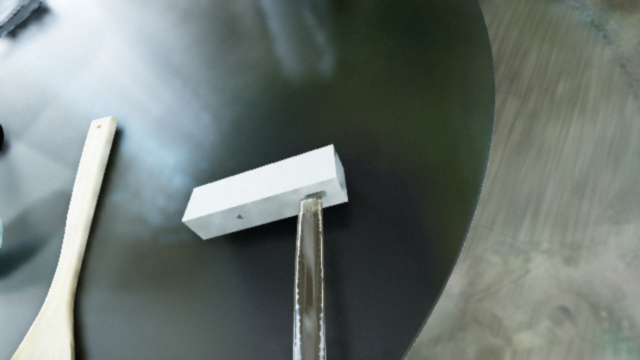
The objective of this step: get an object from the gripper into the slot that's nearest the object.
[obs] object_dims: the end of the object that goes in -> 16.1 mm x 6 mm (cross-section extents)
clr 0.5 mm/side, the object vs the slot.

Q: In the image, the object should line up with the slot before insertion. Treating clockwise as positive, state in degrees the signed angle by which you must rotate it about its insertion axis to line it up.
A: -8°
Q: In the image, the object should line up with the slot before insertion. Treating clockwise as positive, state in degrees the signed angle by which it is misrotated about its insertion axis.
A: +8°
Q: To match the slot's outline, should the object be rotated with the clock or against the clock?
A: against
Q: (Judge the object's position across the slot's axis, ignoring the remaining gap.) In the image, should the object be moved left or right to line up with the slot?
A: Right
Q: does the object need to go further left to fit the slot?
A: no
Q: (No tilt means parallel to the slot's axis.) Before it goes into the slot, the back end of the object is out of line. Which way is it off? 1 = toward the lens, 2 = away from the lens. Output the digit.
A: 1
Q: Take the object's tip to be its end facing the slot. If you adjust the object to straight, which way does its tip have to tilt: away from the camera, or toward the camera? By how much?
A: Toward the camera, 6 degrees
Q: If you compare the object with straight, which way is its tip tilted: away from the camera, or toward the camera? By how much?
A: Away from the camera, 6 degrees
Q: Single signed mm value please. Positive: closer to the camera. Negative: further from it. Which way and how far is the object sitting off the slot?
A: 2.4
